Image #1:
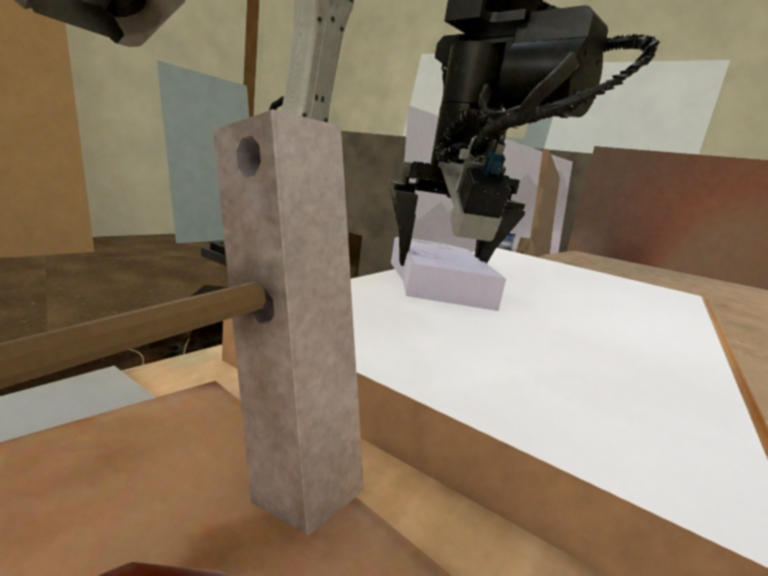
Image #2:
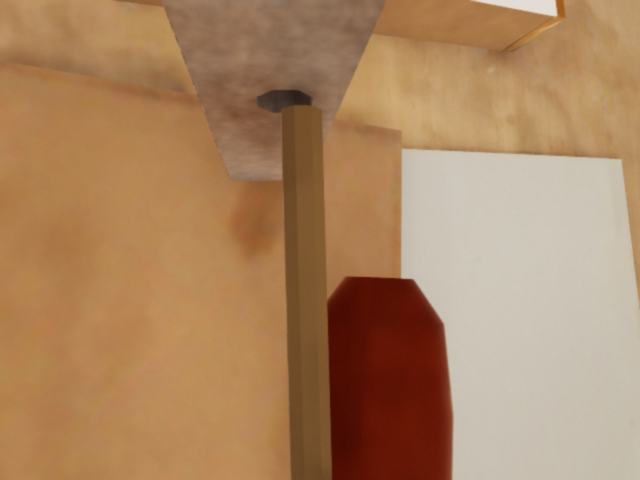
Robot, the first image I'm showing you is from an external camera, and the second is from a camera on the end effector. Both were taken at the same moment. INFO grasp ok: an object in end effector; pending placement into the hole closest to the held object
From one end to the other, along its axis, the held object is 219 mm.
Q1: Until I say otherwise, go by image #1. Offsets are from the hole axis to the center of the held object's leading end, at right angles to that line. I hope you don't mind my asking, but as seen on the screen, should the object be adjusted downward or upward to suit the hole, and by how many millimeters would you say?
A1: Downward, 3.7 mm

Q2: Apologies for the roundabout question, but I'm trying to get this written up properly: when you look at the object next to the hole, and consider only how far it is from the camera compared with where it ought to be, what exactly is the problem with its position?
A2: It's too close to the camera

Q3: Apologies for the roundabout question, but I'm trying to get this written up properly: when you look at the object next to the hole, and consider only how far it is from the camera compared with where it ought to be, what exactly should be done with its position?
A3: Move it farther from the camera

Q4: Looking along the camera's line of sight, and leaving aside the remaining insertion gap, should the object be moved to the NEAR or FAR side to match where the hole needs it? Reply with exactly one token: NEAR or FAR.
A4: FAR

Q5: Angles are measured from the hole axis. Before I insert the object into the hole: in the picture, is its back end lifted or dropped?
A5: Dropped
